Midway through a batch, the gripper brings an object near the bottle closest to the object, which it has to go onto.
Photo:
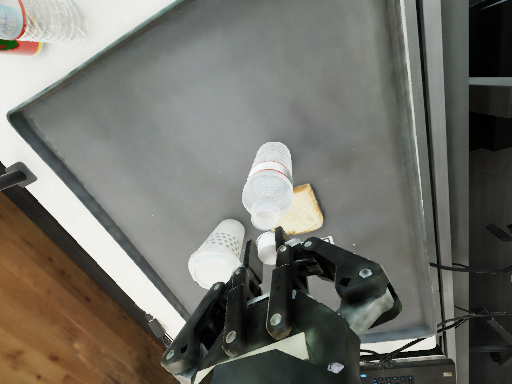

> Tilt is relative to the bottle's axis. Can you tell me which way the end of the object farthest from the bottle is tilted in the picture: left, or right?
Right
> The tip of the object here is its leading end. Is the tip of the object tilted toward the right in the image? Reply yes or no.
no
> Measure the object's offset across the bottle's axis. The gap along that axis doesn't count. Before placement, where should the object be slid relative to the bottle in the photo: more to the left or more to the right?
It should be slid more to the left.
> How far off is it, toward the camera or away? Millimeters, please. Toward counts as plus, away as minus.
-14.5 mm
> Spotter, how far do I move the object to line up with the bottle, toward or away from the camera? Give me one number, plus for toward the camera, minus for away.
+14.5 mm
